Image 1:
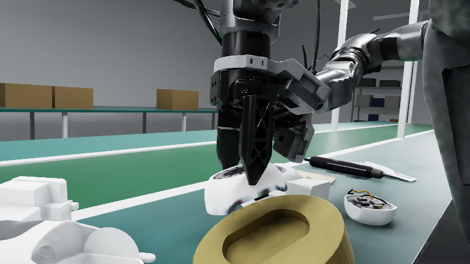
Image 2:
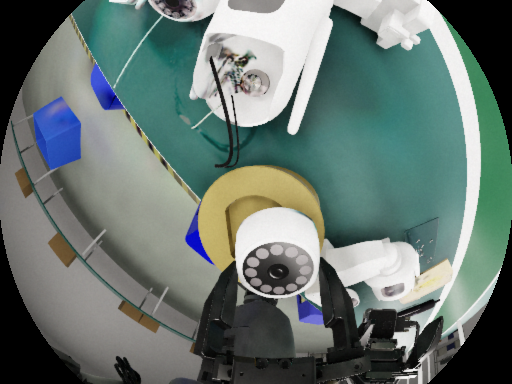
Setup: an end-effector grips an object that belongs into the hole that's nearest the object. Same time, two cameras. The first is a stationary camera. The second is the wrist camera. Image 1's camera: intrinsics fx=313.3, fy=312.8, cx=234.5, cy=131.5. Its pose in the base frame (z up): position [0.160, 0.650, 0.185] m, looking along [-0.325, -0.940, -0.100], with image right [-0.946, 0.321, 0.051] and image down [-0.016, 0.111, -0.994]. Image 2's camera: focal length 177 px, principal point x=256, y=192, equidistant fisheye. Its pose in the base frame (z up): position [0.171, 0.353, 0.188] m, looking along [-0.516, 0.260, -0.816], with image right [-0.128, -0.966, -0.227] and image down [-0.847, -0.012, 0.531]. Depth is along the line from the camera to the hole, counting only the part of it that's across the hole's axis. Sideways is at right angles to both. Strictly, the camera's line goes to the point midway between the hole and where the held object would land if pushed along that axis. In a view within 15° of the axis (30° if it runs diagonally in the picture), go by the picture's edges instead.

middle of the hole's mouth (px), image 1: x=264, y=234
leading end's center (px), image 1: x=247, y=198
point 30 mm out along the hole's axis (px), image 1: x=254, y=206
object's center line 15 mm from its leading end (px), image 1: x=242, y=183
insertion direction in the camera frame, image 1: [0.34, 0.91, 0.22]
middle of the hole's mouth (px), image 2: x=255, y=234
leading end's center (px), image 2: x=278, y=250
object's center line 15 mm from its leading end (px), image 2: x=278, y=261
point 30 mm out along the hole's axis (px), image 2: x=246, y=246
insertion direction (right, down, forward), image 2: [0.26, -0.14, 0.96]
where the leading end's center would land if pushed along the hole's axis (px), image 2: x=281, y=239
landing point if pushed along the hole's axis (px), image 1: x=256, y=221
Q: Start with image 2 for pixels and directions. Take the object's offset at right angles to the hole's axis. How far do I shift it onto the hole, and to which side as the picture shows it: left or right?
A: 26.3 mm to the left
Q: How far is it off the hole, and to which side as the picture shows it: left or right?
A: 26.3 mm to the right
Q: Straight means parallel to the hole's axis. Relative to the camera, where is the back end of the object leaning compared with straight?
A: Away from the camera
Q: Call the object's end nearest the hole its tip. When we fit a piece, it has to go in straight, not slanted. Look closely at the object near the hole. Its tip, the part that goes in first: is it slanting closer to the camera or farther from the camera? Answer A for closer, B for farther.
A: A
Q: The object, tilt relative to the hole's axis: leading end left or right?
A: left
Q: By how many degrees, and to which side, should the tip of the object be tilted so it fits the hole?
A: 11° to the right
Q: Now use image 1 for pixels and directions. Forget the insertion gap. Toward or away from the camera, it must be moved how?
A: Toward the camera
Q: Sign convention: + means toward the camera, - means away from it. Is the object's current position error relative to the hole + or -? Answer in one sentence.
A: The error is -.
